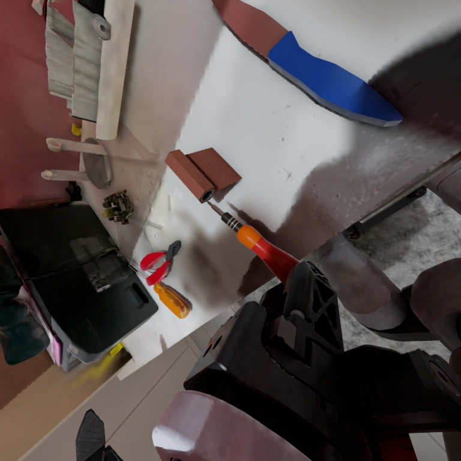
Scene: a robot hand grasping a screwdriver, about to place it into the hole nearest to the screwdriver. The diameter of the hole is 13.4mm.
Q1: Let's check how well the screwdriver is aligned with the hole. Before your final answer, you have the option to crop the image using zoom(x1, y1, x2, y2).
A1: zoom(150, 150, 250, 250)
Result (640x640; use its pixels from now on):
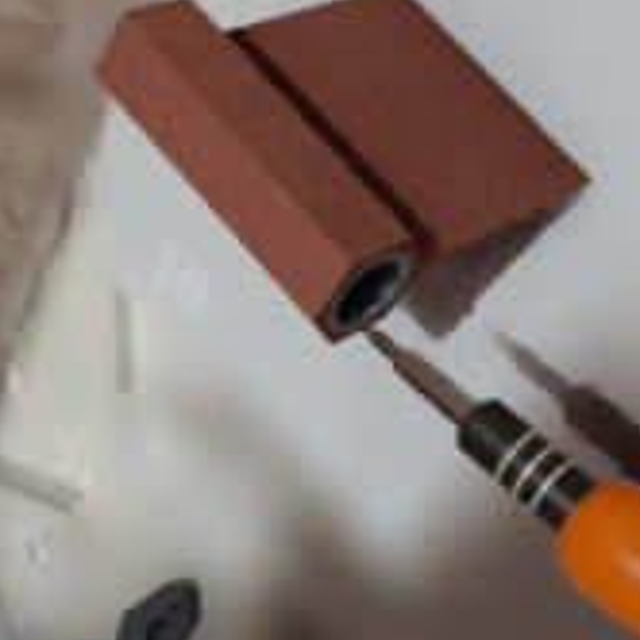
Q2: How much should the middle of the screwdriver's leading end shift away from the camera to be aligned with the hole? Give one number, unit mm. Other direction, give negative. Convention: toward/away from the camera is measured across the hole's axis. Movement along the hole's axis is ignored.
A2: +10
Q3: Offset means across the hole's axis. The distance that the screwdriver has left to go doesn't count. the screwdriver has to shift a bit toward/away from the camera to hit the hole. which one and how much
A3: away, 10 mm
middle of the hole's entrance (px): [370, 292]
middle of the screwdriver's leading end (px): [361, 324]
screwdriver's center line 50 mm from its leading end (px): [626, 548]
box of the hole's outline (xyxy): [335, 260, 404, 324]
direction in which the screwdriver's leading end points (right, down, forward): [-0.74, -0.64, 0.21]
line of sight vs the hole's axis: 65 deg
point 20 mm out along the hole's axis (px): [453, 385]
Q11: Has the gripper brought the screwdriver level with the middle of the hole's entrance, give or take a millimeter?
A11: no
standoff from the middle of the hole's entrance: 7 mm
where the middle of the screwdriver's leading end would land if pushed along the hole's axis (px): [330, 290]
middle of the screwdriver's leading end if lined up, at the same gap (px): [399, 325]
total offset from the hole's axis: 11 mm
